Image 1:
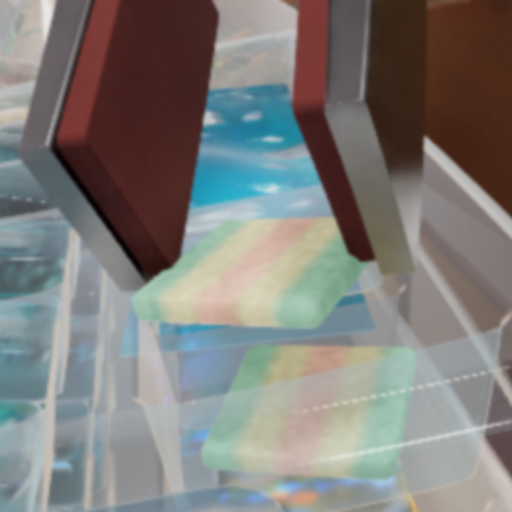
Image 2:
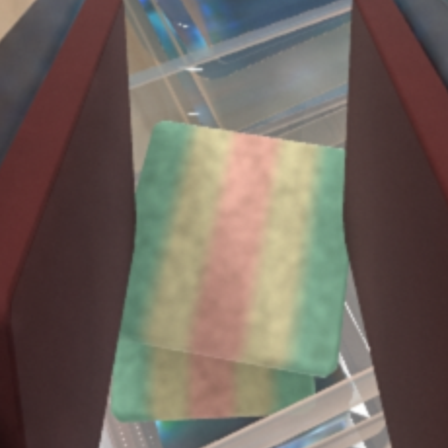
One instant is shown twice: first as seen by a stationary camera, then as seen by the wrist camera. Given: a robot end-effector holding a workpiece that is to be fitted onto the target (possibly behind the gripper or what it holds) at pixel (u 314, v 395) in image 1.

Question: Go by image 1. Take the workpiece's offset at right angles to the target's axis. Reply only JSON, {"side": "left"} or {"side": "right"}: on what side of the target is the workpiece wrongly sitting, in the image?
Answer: {"side": "left"}
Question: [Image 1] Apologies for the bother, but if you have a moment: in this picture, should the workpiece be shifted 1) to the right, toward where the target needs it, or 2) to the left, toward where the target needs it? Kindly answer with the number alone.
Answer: 1
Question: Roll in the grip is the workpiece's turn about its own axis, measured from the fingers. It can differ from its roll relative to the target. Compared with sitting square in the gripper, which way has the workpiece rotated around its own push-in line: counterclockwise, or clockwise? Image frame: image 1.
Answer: It has rotated clockwise, by 11 degrees.
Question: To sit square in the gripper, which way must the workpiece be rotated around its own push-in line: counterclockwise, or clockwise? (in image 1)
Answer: It must be rotated counterclockwise, by 11 degrees.
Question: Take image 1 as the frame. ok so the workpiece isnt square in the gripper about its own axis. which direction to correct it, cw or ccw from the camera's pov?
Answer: ccw
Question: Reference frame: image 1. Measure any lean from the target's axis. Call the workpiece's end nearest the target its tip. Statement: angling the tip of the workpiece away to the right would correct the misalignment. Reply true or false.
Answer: false
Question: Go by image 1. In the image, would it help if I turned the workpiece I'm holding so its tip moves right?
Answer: No
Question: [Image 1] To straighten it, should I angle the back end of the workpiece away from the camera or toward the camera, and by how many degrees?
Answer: Toward the camera, 5 degrees
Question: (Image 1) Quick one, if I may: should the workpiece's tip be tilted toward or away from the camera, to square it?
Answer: Away
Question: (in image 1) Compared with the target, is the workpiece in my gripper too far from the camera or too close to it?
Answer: It's too far from the camera.
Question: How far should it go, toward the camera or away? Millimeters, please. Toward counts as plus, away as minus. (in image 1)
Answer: +1.1 mm
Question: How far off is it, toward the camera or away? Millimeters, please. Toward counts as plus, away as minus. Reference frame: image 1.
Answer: -1.1 mm
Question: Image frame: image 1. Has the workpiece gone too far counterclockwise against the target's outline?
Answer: No
